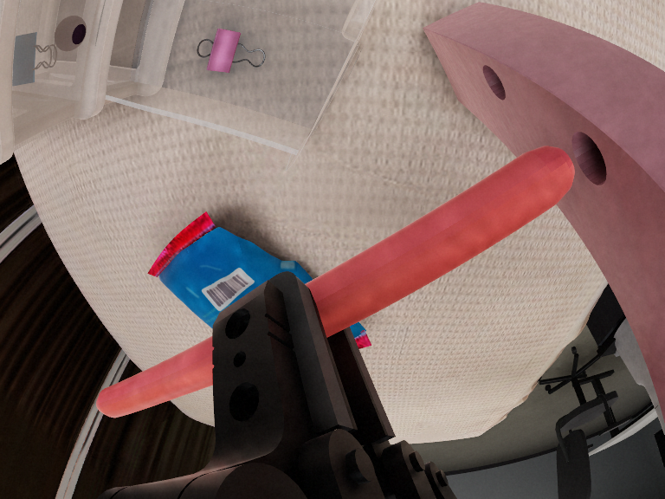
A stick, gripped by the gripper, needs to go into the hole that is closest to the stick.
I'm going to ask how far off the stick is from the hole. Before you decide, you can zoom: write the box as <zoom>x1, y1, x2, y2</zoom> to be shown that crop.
<zoom>370, 30, 640, 300</zoom>
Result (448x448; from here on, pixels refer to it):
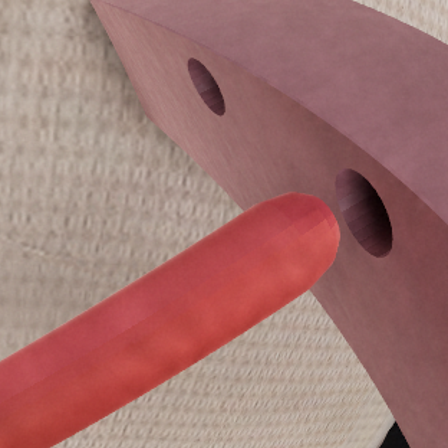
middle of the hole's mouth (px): (363, 213)
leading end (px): (319, 222)
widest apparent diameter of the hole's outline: 98 px
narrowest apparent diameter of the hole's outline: 42 px
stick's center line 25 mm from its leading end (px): (201, 297)
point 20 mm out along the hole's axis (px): (271, 264)
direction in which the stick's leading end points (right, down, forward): [0.85, -0.49, -0.20]
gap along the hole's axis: 9.6 mm
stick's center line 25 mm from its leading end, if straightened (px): (190, 292)
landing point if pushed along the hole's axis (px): (362, 198)
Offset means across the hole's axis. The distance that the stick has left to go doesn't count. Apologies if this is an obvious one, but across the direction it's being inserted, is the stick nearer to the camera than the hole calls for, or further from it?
nearer
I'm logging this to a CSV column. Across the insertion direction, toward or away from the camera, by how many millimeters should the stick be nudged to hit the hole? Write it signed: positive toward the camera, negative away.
-2.2
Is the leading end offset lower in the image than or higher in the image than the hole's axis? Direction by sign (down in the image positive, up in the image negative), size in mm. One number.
-2.1
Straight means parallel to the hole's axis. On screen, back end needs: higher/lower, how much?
Higher, 3°
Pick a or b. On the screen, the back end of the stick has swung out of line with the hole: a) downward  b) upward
a
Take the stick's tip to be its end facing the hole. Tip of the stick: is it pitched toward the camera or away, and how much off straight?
Away, 11°
